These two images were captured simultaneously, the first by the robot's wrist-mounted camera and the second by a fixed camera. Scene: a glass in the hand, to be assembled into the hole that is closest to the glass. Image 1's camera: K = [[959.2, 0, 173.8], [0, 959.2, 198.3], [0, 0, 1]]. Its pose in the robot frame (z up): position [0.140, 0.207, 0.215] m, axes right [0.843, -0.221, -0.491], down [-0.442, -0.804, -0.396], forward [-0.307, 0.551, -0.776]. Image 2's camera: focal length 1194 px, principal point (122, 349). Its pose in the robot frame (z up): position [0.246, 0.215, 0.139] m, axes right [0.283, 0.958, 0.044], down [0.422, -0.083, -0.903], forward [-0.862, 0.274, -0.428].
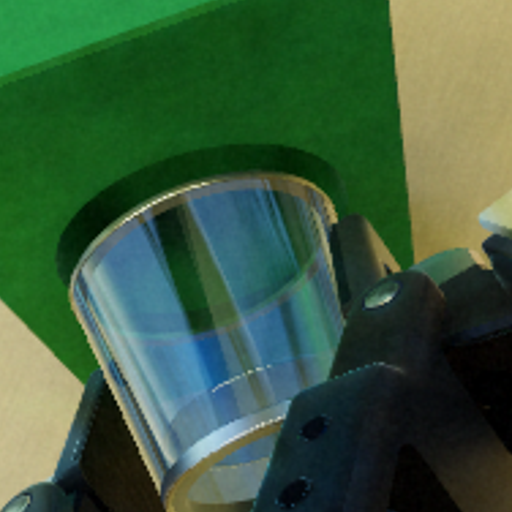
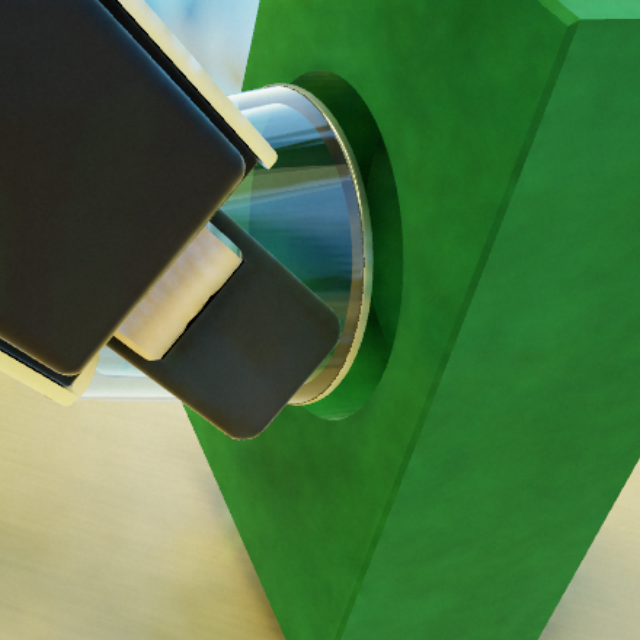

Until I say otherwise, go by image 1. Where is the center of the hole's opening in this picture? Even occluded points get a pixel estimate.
(203, 238)
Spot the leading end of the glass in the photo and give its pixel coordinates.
(204, 262)
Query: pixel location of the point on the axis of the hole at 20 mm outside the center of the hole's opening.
(232, 336)
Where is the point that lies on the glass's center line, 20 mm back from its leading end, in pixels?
(242, 358)
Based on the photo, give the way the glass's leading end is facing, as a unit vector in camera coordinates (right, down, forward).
[-0.29, -0.75, 0.59]
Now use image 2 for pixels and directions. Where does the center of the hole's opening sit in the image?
(315, 247)
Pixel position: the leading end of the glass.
(285, 246)
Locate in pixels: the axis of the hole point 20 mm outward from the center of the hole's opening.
(194, 255)
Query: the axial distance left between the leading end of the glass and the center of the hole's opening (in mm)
5
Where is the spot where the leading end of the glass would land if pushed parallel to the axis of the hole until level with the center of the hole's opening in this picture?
(312, 244)
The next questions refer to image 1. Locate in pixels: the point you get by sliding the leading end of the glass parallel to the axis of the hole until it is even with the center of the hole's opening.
(198, 240)
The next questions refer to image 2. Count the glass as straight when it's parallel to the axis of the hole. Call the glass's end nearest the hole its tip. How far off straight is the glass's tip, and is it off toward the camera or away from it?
5°, away from the camera
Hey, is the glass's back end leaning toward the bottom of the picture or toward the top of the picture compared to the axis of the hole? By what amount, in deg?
1° down
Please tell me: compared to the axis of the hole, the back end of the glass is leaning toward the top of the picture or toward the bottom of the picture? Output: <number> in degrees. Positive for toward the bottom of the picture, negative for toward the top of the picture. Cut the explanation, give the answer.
1
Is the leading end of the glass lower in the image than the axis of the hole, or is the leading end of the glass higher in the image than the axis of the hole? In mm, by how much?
1 mm higher
